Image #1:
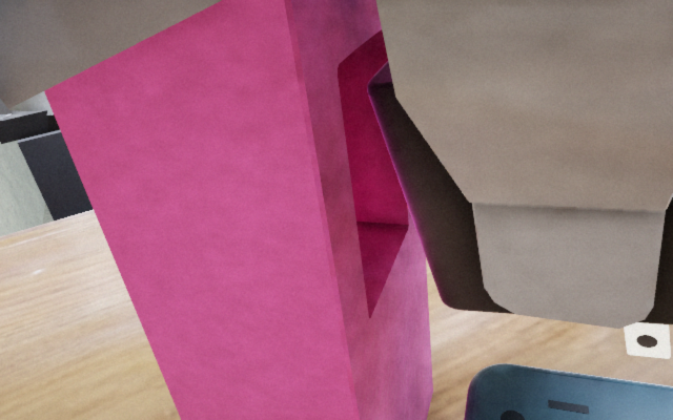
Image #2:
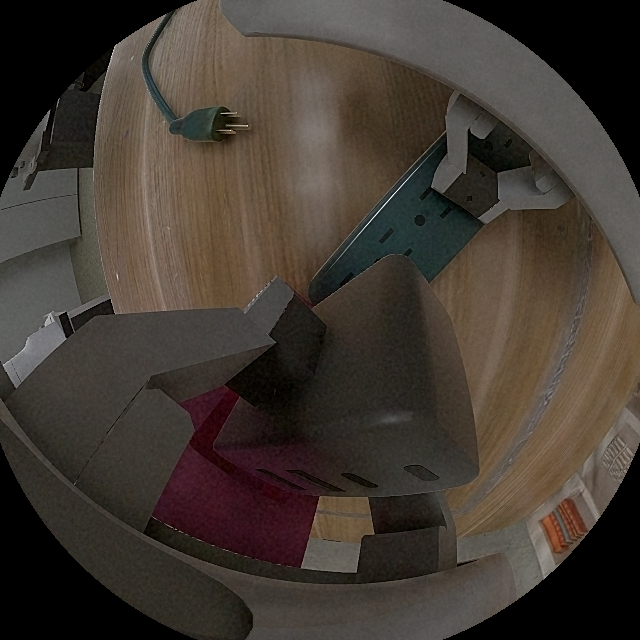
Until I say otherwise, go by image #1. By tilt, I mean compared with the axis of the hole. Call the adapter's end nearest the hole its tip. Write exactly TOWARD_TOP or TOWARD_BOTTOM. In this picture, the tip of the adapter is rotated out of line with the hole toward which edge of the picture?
TOWARD_BOTTOM

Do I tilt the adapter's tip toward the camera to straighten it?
Yes.

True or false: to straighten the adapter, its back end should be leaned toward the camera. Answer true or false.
false

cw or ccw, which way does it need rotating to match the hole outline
cw

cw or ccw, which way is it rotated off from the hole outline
ccw
